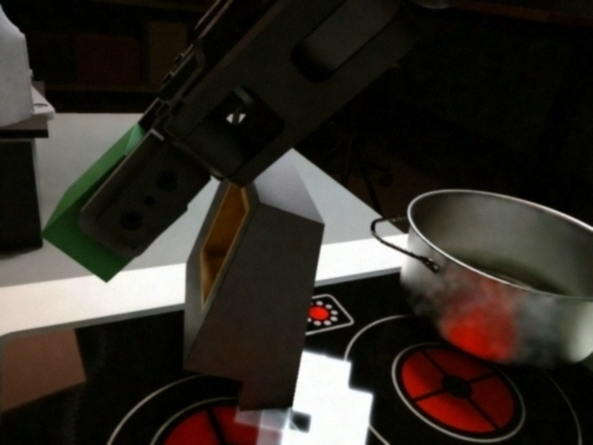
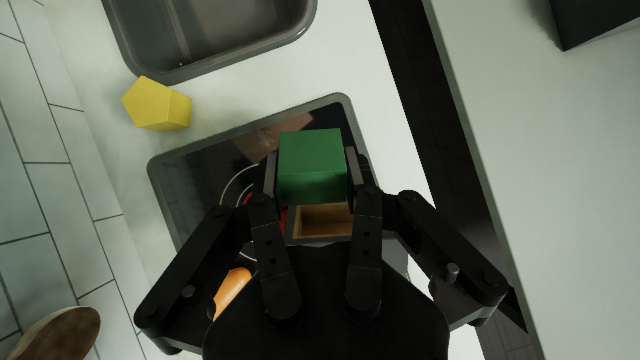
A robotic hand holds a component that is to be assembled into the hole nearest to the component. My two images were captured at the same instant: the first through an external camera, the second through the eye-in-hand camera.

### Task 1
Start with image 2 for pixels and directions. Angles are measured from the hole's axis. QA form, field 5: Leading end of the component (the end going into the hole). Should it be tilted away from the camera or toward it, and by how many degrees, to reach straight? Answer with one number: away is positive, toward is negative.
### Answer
-25.0°
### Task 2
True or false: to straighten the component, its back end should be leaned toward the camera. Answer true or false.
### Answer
false
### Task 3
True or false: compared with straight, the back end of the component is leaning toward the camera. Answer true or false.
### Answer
true
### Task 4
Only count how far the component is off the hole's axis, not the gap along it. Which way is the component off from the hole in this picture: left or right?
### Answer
left
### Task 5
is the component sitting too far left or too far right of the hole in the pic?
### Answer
too far left
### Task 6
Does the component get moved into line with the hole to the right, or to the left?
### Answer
right
